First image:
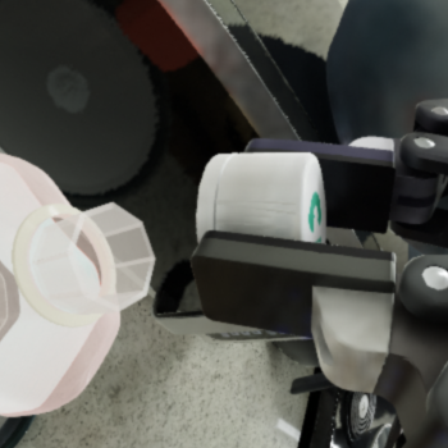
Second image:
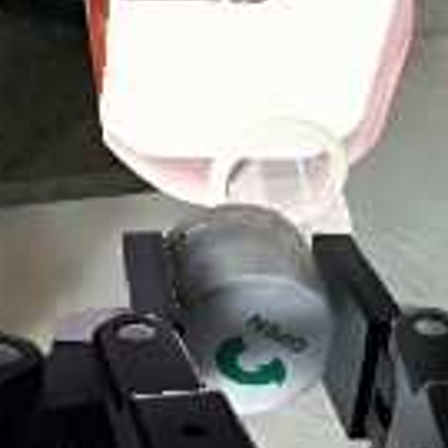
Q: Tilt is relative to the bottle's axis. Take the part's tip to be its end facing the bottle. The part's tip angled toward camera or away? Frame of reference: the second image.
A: away
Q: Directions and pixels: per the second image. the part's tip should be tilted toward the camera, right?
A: yes
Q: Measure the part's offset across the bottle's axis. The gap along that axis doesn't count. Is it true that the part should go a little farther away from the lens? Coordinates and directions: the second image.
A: Yes
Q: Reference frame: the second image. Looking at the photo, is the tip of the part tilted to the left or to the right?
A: To the left.
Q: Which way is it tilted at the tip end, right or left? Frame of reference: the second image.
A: left
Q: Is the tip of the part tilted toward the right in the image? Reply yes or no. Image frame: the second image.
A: no
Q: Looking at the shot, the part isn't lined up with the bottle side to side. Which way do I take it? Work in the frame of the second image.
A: Right
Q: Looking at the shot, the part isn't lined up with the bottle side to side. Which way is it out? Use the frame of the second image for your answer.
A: Left
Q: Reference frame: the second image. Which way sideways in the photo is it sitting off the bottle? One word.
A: left
